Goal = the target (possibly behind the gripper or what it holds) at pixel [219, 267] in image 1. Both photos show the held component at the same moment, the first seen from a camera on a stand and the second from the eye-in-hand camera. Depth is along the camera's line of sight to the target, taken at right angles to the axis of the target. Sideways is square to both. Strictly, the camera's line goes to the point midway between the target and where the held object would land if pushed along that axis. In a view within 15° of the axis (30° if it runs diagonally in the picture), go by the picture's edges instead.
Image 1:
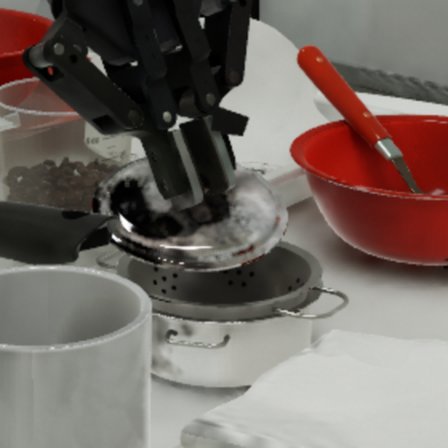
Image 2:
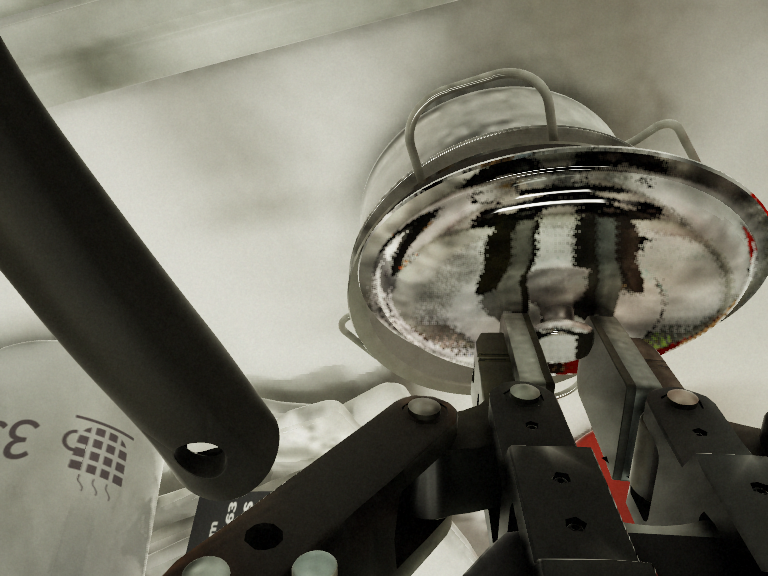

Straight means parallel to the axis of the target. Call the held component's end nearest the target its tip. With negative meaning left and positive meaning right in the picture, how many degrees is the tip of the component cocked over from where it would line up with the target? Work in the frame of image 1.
-4°
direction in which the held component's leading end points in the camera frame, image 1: [-0.11, 0.86, 0.49]
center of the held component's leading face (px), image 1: (190, 211)
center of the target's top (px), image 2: (517, 290)
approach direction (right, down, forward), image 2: [-0.09, -0.68, 0.72]

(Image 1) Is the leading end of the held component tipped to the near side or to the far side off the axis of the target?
far side

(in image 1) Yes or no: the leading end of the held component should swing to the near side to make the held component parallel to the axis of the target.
yes
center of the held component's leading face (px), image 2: (553, 282)

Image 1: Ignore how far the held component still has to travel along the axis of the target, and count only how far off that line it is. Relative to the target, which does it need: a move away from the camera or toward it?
toward

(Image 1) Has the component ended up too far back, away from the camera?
Yes
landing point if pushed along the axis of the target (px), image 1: (189, 253)
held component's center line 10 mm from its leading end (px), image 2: (557, 317)
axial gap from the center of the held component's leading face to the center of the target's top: 22.1 mm
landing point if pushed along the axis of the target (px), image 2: (531, 226)

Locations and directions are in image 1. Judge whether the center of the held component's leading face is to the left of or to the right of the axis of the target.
left

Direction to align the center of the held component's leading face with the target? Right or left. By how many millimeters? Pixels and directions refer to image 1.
right, 14.9 mm
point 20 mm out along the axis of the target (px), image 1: (220, 228)

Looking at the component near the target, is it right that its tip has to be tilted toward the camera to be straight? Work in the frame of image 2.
No
